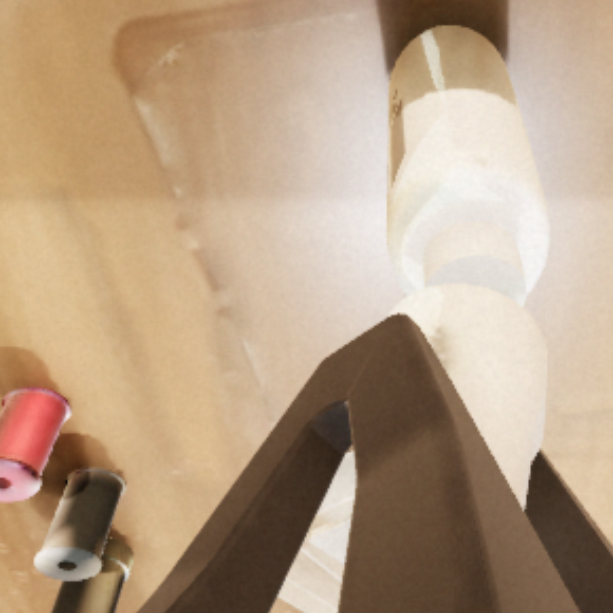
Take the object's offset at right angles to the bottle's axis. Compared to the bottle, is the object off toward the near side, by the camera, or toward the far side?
Toward the far side, 1.5 mm.
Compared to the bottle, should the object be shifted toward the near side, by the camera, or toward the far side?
Toward the near side, 1.5 mm.
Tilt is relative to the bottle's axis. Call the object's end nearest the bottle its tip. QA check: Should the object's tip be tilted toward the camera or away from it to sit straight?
The tip should be tilted 5° toward the camera.
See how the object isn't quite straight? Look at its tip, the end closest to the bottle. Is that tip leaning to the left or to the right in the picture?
Right
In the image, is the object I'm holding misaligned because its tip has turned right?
Yes
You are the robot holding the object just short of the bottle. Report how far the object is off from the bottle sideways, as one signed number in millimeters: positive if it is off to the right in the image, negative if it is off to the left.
-2.7 mm
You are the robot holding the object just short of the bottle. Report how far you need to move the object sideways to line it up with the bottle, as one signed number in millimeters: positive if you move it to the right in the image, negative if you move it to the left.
+2.7 mm
